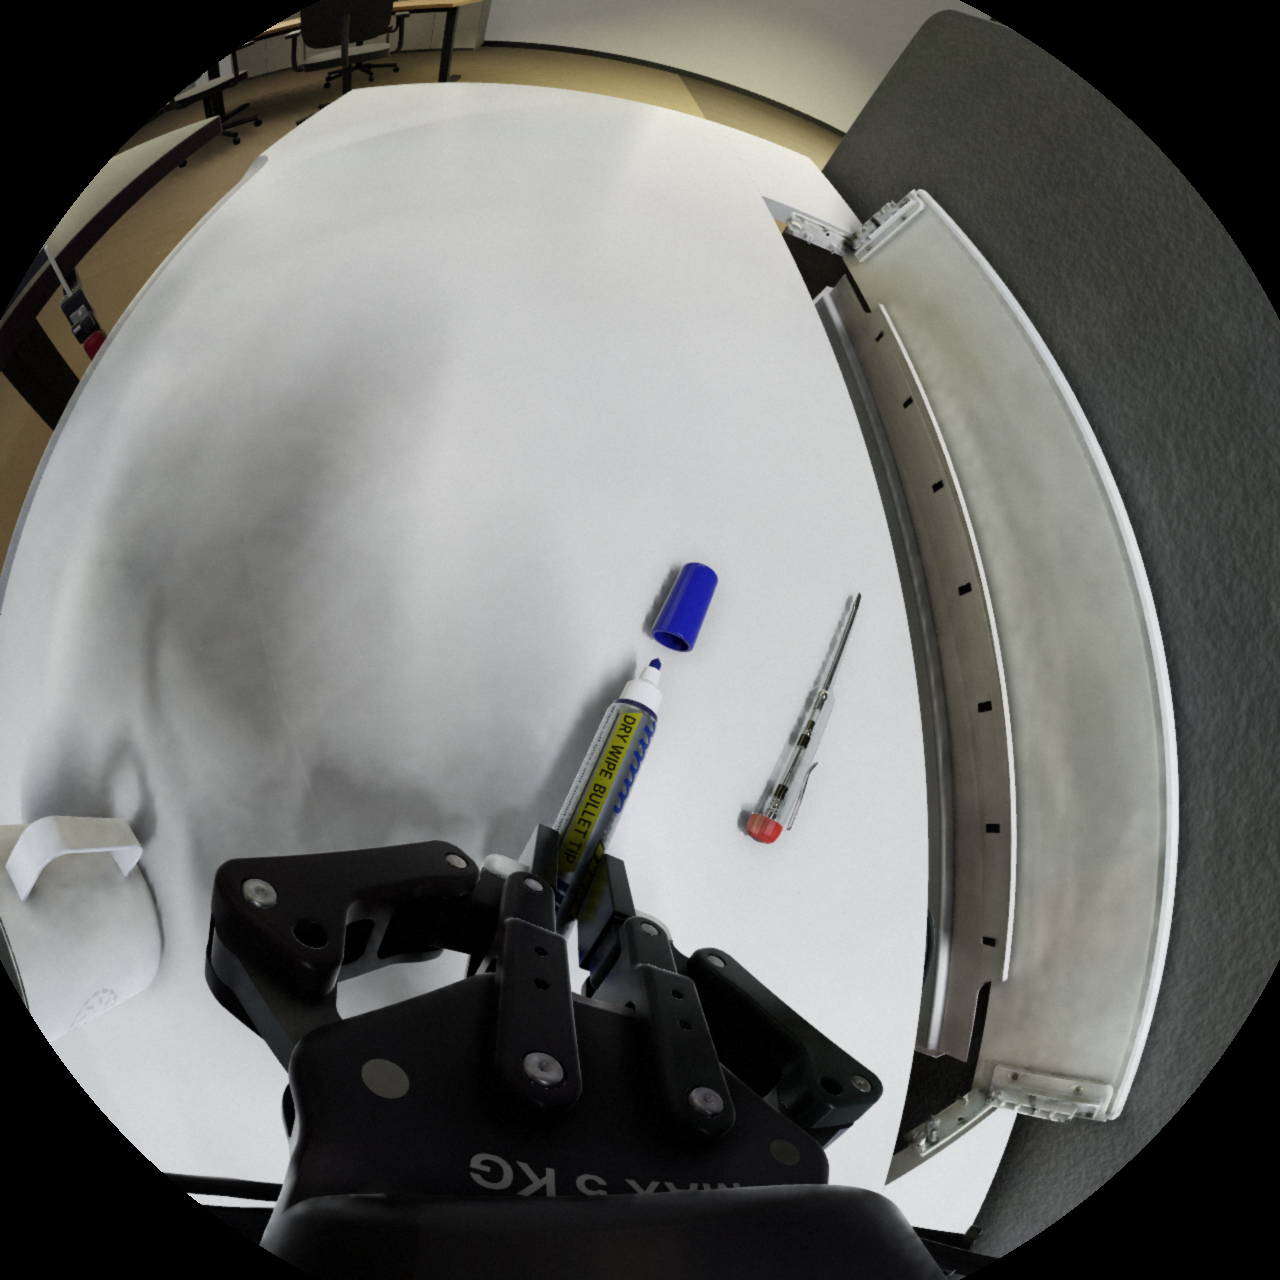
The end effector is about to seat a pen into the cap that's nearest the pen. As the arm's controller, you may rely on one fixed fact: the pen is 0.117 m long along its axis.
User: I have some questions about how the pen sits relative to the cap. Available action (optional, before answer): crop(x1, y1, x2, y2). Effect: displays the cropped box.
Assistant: crop(560, 590, 730, 760)
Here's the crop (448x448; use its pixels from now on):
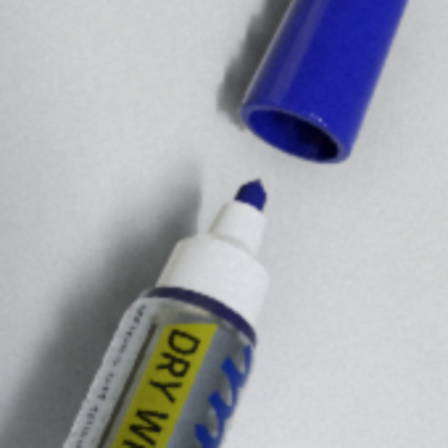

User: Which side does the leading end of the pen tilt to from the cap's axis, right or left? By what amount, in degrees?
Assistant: Left, 1°

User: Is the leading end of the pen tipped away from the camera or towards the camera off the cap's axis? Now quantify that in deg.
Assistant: Away, 12°

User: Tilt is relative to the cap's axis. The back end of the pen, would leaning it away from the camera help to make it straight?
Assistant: Yes

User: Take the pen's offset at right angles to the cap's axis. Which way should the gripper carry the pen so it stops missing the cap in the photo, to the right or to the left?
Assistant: It should carry it to the right.

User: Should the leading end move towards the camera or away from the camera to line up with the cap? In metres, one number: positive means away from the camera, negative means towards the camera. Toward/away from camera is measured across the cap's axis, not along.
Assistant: 0.0099
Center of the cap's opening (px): (293, 135)
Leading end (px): (259, 177)
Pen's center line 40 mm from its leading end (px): (158, 412)
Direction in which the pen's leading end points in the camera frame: [0.36, -0.77, 0.53]
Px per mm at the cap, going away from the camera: 2.3
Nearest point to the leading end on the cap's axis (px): (264, 202)
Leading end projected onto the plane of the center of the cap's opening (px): (290, 107)
